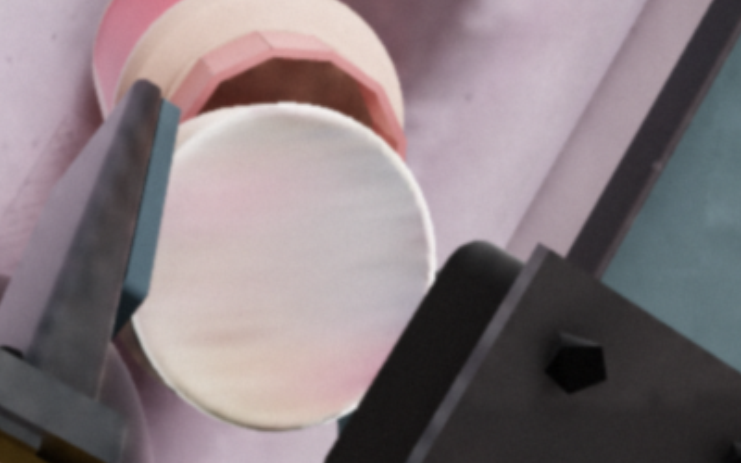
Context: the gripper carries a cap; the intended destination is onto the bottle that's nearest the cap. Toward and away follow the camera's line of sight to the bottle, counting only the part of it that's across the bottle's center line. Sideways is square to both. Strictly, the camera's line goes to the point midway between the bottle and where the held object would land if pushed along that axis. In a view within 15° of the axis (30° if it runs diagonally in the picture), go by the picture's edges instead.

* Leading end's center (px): (247, 254)
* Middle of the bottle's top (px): (290, 166)
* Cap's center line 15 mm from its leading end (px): (281, 263)
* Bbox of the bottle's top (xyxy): [171, 48, 405, 280]
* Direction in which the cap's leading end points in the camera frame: [-0.37, 0.11, 0.92]
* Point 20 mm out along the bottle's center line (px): (318, 203)
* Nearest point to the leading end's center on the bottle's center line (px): (303, 183)
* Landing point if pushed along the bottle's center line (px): (236, 233)
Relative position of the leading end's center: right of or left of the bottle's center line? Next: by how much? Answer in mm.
Left, 11.7 mm
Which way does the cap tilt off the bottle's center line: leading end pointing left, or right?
Left
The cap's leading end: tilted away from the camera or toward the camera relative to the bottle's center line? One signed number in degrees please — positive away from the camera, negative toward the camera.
6.9
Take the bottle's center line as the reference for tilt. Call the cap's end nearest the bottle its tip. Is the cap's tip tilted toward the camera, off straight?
No.
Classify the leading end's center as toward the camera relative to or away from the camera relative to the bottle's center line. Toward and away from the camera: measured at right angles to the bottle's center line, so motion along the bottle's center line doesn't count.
Away
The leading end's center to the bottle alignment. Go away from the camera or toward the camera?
Toward
